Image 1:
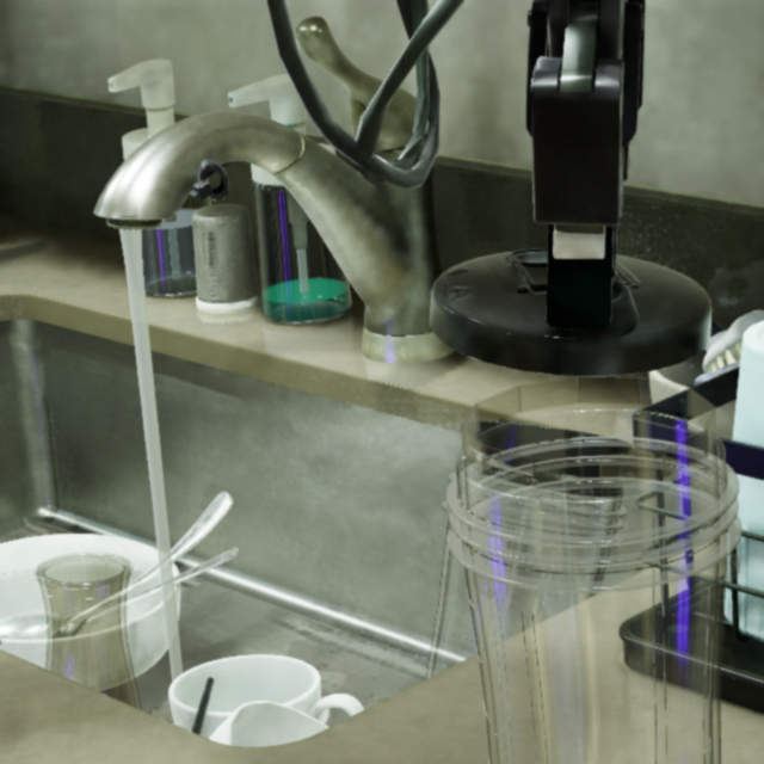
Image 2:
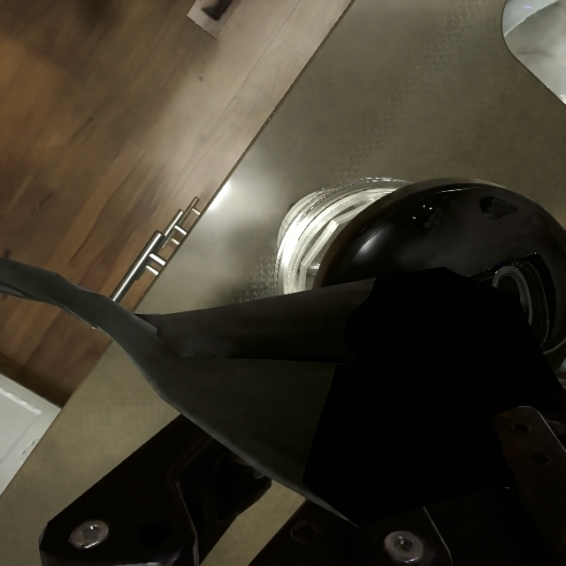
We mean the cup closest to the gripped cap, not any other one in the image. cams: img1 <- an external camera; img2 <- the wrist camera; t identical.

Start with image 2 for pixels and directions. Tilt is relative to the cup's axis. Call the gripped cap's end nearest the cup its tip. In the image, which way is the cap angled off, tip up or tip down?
Tip up
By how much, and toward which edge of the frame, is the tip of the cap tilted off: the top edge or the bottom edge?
6° toward the top edge
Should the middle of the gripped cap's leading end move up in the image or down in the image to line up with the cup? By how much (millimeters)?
5.5 mm down
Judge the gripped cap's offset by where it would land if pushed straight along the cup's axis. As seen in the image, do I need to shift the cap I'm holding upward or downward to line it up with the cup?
downward
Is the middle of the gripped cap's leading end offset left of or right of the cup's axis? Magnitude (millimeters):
4.8 mm right
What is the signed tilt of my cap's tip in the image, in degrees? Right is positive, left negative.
2°
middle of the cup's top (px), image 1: [588, 416]
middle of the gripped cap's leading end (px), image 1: [569, 327]
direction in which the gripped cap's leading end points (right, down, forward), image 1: [-0.03, 0.93, 0.36]
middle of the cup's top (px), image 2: [398, 300]
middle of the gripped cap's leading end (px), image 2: [438, 308]
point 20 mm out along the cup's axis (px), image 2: [414, 314]
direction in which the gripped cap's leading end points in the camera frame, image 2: [-0.07, -0.33, 0.94]
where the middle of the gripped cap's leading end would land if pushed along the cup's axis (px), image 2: [409, 288]
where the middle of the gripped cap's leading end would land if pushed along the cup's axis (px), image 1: [573, 411]
